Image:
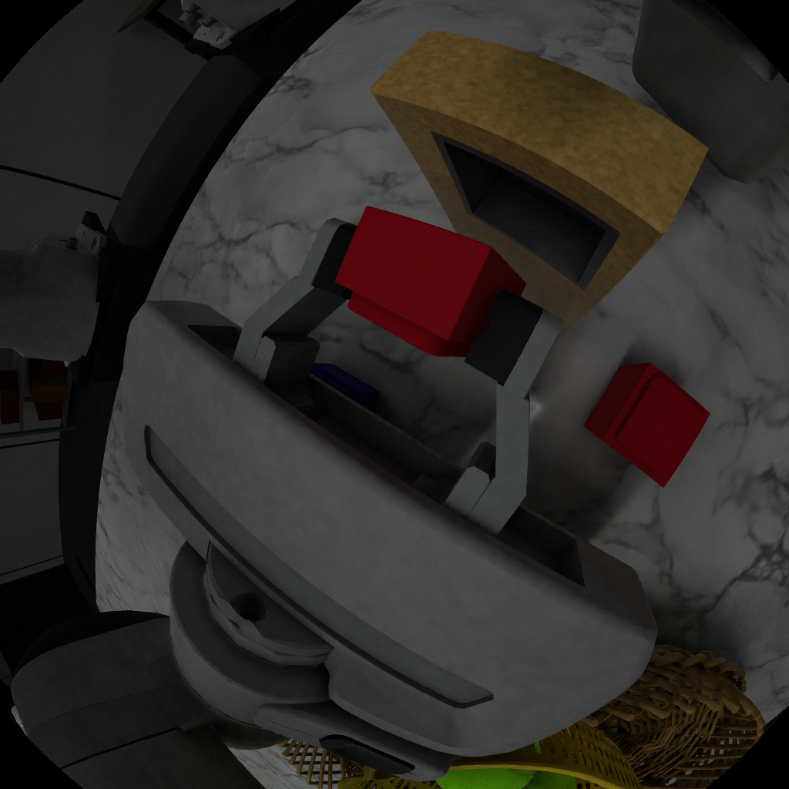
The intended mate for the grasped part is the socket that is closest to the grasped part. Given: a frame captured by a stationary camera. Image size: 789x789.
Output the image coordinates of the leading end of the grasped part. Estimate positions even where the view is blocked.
[453, 243]
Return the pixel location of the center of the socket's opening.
[523, 217]
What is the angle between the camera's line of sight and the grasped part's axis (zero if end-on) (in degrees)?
83°
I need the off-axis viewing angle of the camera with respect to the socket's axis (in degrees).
69°
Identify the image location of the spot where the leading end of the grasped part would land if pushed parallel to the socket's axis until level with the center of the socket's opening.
[484, 203]
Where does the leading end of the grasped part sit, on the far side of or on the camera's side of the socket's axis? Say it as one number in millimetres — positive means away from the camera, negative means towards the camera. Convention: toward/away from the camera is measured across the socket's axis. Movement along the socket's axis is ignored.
+8.1
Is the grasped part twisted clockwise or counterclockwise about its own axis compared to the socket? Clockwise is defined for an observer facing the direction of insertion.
Counterclockwise
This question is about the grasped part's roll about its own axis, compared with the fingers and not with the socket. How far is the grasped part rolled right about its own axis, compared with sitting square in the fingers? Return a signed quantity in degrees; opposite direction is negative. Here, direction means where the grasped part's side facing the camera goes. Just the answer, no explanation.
-11
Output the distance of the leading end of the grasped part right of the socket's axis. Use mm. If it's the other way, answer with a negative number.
-9.1
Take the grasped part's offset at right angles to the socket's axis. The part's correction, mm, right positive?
9.1 mm
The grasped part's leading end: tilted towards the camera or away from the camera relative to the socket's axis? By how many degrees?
Towards, 4°
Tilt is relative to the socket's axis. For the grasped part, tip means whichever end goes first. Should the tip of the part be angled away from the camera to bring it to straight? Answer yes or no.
yes
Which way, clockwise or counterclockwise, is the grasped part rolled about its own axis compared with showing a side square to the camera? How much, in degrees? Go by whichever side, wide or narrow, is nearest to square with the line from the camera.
Counterclockwise, 29°
